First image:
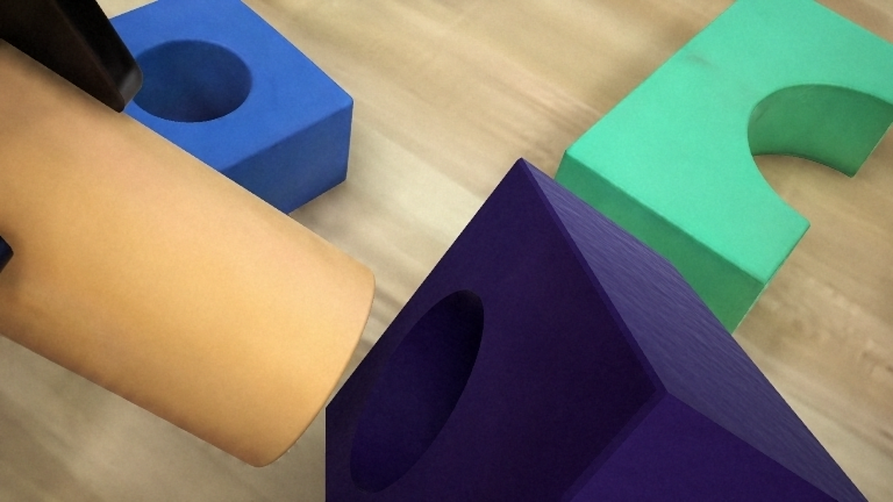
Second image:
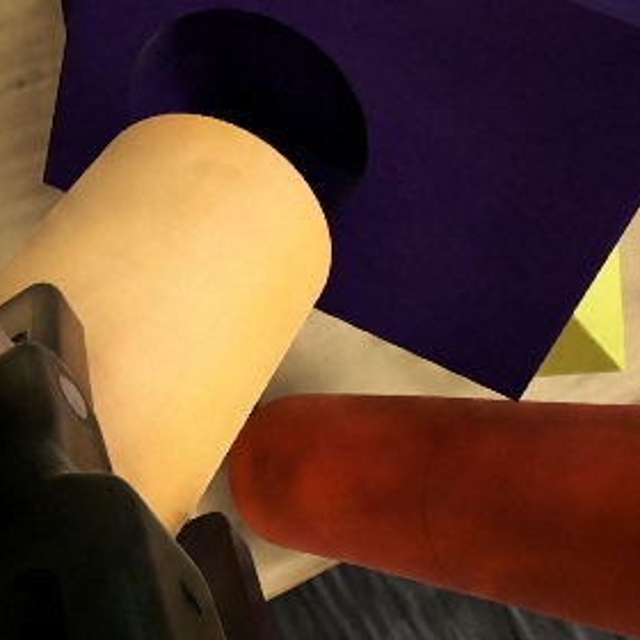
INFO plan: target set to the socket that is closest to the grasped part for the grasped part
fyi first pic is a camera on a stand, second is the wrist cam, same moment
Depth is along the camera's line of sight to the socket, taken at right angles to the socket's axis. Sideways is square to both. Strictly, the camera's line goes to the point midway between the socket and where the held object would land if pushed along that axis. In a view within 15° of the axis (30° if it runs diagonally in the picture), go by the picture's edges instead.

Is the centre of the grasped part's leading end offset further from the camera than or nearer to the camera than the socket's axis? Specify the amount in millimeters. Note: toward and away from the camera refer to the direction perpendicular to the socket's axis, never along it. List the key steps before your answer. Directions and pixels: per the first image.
The first image: leading end at (313, 365), socket at (414, 387)
The second image: leading end at (210, 224), socket at (243, 128)
Let g be the gap along the axis, d the offset away from the first image's camera, and s the offset downward in the first image
s ≈ 5.3 mm
In the first image it looks 17.0 mm out along the axis: 0.93 g + 0.36 d - 0.01 s = 17.0
In the second image it looks 4.4 mm across the axis (right is positive): -0.76 d + 0.65 s = 4.4
Solving: g = 18.8 mm, d = -1.3 mm
So: nearer, 1.3 mm

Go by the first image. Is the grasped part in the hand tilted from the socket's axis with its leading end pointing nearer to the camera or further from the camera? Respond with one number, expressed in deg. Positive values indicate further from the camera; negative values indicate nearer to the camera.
-1

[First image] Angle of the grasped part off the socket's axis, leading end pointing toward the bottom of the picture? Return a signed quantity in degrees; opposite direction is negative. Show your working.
Leading end at (313, 365)
50 mm back along its center line: (44, 213)
If it were straight, that would be at (42, 214)
The difference has a component of 1.6 px toward the top of the picture
At about 6.51 px/mm, that's 1.6 / 6.51 = 0.2 mm
Its tail end leans asin(0.2 / 50) = 0° that way
So: 0

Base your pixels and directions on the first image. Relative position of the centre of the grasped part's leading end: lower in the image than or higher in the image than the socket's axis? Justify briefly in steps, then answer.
Leading end at (313, 365), socket at (414, 387)
Gap along the axis ≈ 18.7 mm
Pushed straight in, it lands at (401, 415)
Its miss has a component of 30.0 px toward the bottom of the picture
Scale that way ≈ 5.62 px/mm
Offset = 30.0 / 5.62 = 5.3 mm
So: lower
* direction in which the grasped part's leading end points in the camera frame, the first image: [0.80, 0.52, 0.31]
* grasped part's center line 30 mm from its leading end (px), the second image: (120, 349)
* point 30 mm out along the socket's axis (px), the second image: (164, 238)
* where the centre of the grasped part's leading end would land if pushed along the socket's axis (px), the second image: (256, 158)

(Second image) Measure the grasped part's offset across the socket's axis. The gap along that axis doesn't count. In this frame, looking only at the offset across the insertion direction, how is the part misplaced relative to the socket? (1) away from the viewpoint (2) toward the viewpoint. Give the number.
1

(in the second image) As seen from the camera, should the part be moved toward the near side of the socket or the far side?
near
